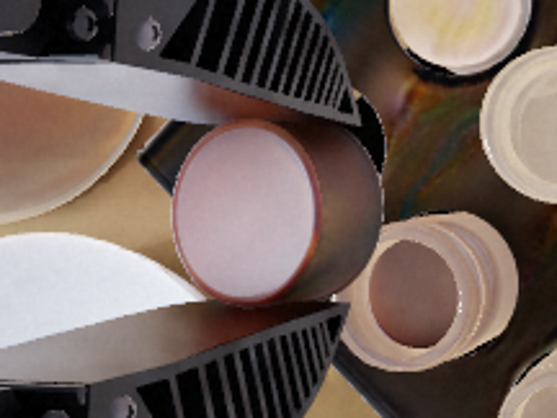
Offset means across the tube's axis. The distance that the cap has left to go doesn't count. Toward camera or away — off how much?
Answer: 8 mm away from the camera.
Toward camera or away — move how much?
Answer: 8 mm toward the camera.
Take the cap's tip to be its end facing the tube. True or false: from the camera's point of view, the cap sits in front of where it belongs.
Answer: False
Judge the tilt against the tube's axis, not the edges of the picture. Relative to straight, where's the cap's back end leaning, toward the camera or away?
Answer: It's leaning away from the camera.
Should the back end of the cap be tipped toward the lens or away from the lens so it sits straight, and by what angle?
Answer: Toward the lens, 15°
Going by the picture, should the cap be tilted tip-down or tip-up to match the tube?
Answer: tip-up
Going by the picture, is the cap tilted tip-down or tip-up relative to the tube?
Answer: tip-down
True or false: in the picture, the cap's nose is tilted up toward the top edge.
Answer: False
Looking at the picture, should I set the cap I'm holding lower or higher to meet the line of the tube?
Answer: lower
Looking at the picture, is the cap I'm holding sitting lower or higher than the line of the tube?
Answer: higher
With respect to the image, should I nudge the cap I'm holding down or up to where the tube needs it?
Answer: down
